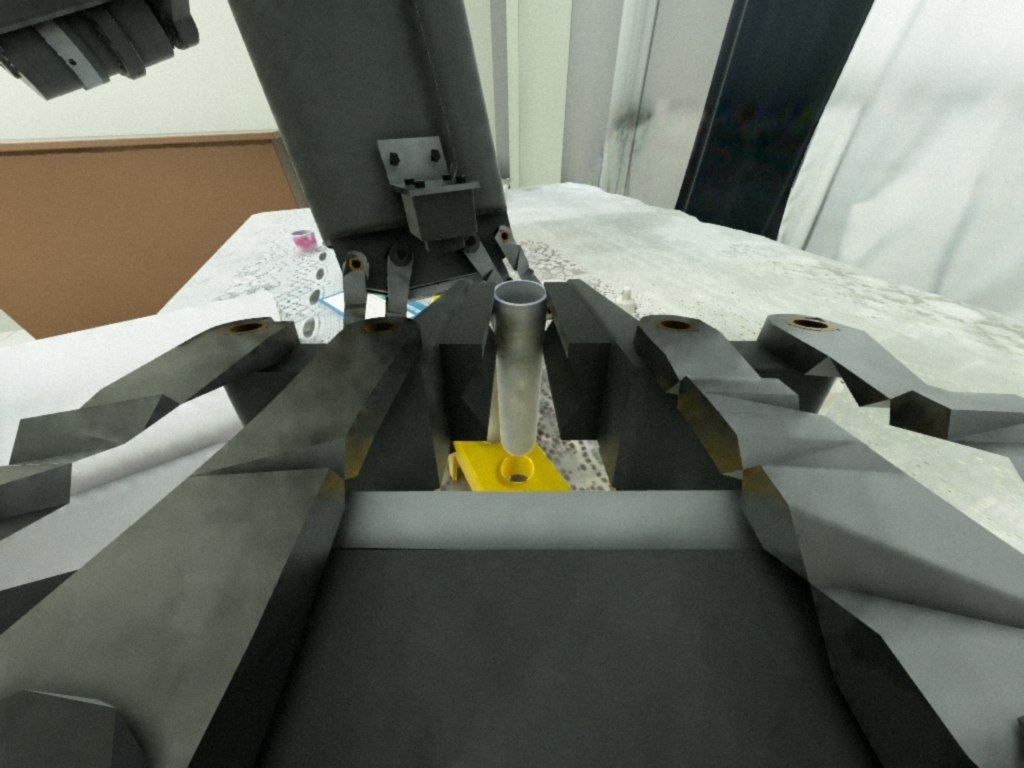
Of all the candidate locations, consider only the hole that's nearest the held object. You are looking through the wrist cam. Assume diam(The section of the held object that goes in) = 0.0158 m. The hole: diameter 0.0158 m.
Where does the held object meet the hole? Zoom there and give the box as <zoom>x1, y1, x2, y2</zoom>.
<zoom>380, 320, 610, 550</zoom>
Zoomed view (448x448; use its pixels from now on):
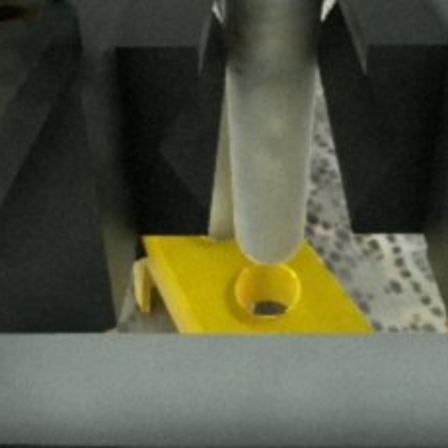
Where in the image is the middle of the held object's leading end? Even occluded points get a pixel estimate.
[269, 245]
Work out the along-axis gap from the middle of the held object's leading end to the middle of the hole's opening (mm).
20 mm
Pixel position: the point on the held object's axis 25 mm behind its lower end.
[270, 172]
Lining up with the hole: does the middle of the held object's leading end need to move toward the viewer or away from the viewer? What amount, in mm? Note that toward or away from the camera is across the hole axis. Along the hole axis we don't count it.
Away, 2 mm
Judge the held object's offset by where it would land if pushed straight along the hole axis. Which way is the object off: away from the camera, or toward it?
toward
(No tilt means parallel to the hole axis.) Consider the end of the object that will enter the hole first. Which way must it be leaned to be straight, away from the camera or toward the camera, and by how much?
Toward the camera, 2°
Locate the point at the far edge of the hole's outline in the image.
[267, 262]
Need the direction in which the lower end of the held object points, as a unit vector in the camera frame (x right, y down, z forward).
[0.00, 0.74, 0.67]
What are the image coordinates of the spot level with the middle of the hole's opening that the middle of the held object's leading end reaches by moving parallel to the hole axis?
[270, 294]
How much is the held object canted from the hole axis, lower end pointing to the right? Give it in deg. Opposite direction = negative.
-1
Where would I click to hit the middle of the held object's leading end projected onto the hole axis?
[266, 238]
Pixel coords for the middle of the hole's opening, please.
[267, 287]
